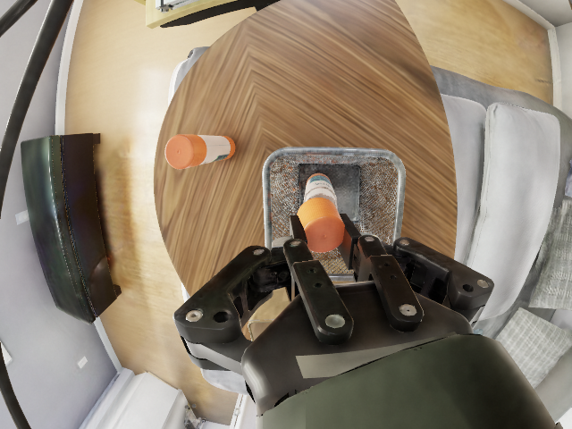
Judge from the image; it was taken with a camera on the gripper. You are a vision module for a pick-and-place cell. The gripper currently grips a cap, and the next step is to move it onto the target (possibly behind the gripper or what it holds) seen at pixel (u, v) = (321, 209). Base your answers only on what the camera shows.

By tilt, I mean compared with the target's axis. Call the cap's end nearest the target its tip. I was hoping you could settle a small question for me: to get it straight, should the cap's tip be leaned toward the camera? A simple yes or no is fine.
No
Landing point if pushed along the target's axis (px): (316,211)
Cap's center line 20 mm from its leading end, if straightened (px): (317,225)
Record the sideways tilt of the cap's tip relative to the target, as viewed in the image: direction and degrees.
Left, 9°
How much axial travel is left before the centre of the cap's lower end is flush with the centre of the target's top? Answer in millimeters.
Unclear at this size: roughly 3 to 22 mm. A closer look would help.
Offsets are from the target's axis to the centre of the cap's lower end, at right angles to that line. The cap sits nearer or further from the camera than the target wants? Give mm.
Further, 1.2 mm.
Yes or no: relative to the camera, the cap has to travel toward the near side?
Yes
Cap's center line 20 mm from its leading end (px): (322,232)
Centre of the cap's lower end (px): (317,215)
